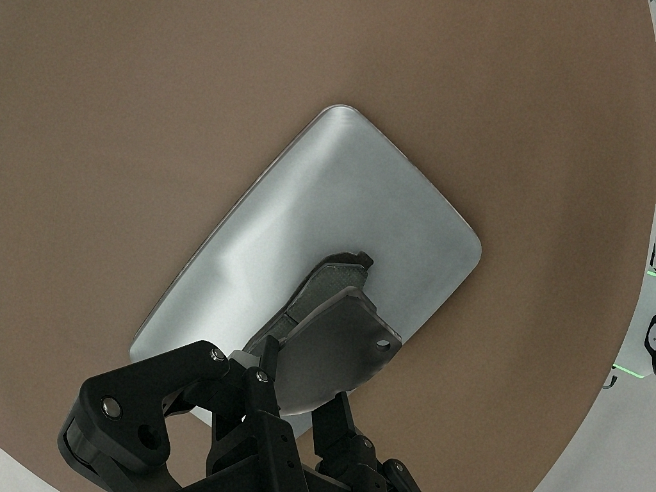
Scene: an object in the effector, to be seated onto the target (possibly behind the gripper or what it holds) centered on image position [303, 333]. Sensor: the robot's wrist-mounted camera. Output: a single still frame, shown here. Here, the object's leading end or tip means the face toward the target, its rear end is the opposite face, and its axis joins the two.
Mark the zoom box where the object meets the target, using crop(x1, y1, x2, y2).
crop(150, 180, 430, 460)
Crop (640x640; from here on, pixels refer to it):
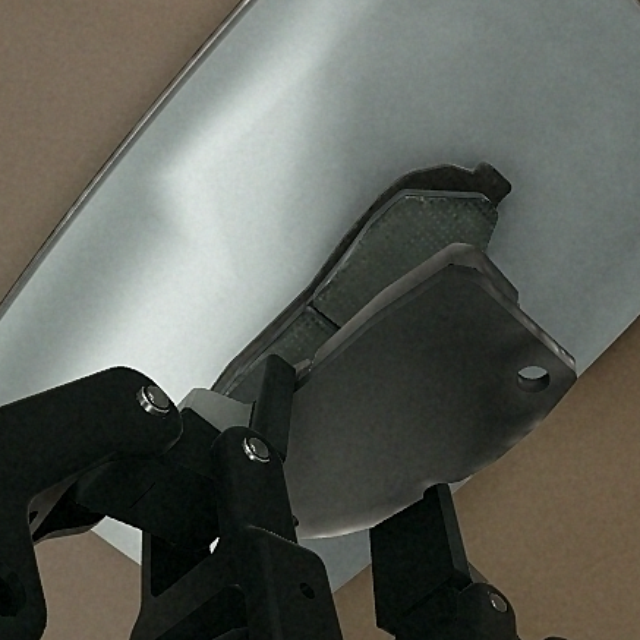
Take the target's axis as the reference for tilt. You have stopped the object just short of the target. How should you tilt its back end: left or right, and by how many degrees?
Right, 11°
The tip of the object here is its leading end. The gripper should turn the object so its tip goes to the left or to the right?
So the tip goes to the left.
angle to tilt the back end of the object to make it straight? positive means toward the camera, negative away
+14°
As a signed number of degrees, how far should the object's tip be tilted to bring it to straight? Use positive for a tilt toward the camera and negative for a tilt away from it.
-14°
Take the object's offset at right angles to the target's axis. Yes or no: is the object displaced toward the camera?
Yes
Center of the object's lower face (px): (352, 380)
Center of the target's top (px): (350, 351)
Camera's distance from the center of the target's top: 18.7 cm
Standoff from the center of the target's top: 25.9 mm
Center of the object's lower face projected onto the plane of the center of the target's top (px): (352, 334)
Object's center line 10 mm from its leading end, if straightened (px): (351, 401)
